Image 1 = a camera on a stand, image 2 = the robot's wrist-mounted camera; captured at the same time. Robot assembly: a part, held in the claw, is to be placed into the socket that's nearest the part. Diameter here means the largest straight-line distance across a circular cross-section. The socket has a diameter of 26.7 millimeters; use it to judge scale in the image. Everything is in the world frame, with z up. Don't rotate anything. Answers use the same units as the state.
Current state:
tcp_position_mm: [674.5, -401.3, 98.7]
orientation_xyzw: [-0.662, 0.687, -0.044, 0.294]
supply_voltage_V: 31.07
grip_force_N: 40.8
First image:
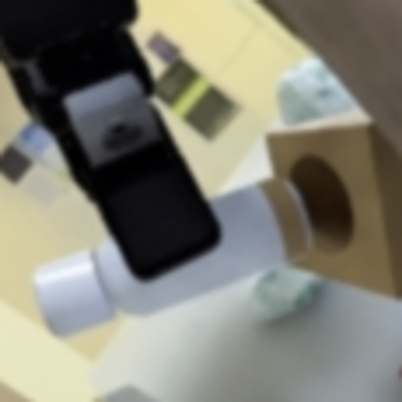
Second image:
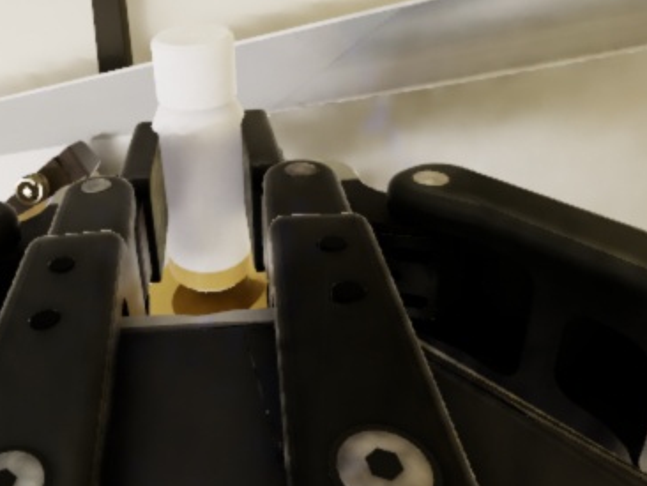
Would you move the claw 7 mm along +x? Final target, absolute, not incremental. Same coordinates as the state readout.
[681.5, -401.3, 98.7]
